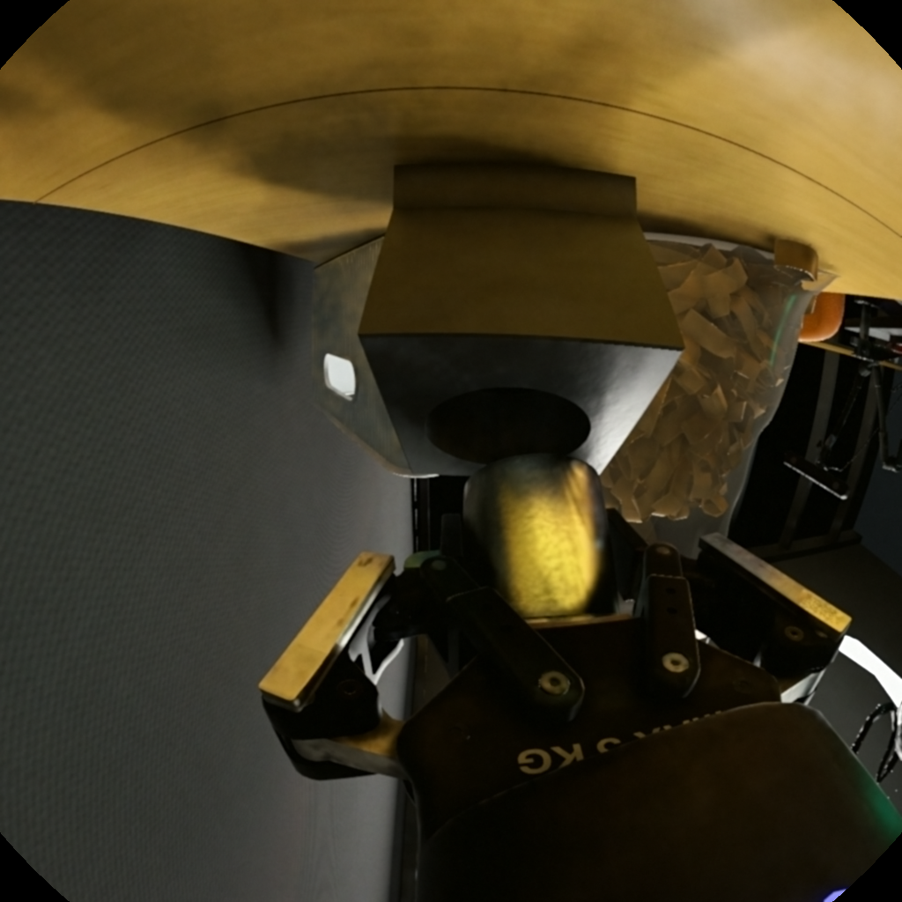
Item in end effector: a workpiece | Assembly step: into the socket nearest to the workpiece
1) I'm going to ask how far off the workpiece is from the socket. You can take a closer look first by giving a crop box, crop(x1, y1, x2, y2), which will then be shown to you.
crop(300, 280, 680, 660)
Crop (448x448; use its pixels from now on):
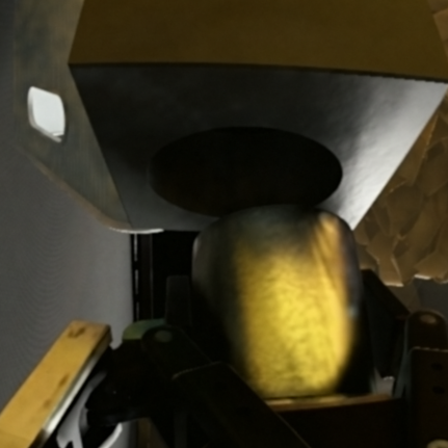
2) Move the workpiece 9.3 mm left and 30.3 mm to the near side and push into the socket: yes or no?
No. Tilt the workpiece's back end 3° left and 4° to the far side, pivoting on its leading end. Then make that move, and slide it straight in.
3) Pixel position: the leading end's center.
[273, 239]
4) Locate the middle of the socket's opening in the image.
[244, 181]
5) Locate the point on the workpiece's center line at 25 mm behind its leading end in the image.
[278, 308]
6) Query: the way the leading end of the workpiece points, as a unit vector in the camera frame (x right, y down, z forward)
[0.01, -0.88, 0.48]
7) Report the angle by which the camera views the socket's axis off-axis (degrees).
63
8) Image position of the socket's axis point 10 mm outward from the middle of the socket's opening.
[244, 212]
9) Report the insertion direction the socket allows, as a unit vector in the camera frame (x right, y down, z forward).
[0.06, -0.91, 0.41]
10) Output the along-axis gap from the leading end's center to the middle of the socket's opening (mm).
7.8
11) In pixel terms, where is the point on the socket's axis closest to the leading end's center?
[244, 205]
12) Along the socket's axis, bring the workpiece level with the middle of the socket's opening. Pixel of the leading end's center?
[273, 219]
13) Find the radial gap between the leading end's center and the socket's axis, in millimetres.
31.7
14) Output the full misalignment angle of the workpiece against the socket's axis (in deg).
5
